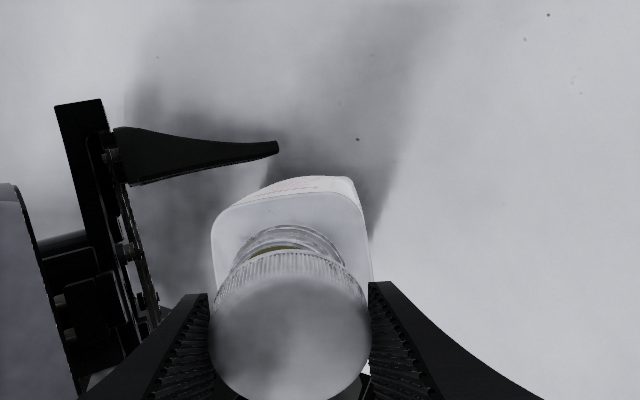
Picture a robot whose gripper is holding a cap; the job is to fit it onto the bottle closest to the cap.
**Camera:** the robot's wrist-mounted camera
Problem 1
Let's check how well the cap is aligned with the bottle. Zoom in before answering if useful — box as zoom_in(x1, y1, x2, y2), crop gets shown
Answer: zoom_in(170, 100, 470, 400)
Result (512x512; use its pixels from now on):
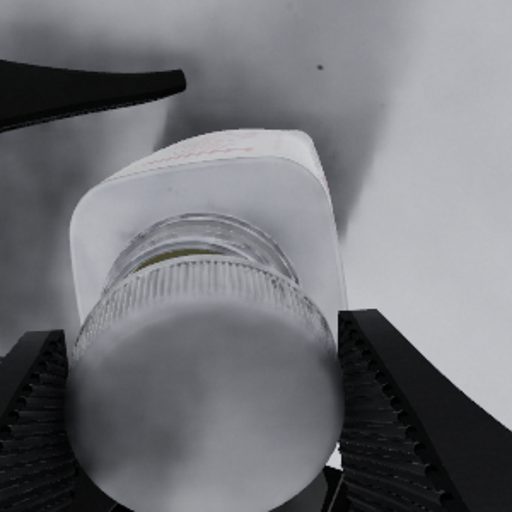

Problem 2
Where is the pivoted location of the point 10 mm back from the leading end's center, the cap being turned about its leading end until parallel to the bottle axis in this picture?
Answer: x=197, y=398

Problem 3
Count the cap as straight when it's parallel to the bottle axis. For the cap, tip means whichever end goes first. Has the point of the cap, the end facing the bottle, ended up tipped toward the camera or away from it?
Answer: Toward the camera

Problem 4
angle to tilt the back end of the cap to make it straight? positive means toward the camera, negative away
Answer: +11.6°

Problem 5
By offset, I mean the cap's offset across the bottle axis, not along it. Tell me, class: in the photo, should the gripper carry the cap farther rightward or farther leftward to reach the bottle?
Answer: It should carry it farther leftward.

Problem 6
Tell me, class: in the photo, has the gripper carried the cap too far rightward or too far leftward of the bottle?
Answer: It has carried it too far rightward.

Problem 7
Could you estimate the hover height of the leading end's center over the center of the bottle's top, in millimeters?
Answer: 23.2 mm

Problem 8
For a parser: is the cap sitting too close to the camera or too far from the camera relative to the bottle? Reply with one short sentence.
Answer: It is too close to the camera.

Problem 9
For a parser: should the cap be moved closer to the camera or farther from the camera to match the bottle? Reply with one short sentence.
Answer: It should be moved farther from the camera.

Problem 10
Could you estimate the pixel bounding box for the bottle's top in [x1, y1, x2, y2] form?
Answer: [96, 241, 291, 431]

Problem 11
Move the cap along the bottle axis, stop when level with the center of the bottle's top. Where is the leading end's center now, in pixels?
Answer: x=220, y=325

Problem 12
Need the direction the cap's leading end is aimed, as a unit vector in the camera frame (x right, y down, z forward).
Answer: [-0.07, -0.36, 0.93]

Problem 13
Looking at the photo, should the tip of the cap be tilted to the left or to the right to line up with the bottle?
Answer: To the right.

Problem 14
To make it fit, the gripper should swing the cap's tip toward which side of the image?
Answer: Right

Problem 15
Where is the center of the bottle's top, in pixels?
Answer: x=193, y=337

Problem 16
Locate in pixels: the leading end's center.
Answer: x=206, y=371
